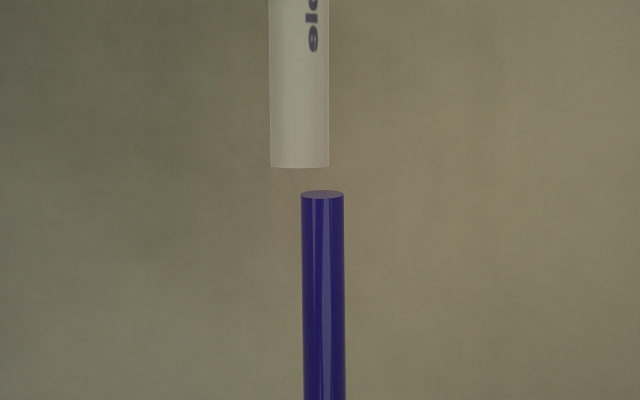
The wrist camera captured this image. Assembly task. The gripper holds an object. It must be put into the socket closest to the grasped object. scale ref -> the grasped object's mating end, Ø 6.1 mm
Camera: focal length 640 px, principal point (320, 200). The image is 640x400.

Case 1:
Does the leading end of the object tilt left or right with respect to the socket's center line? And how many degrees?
left, 1°
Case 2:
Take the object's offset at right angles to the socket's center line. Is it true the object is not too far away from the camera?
Yes
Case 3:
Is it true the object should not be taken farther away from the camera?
No
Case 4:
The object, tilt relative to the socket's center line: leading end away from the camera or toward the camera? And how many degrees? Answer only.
toward, 4°
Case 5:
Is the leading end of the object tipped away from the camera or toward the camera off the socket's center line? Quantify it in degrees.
toward, 4°
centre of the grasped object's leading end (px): (322, 194)
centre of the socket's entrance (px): (299, 165)
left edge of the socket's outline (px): (275, 165)
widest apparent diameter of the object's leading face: 44 px
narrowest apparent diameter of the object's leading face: 9 px
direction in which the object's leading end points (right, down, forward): [-0.01, -0.98, -0.21]
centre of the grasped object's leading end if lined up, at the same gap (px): (299, 191)
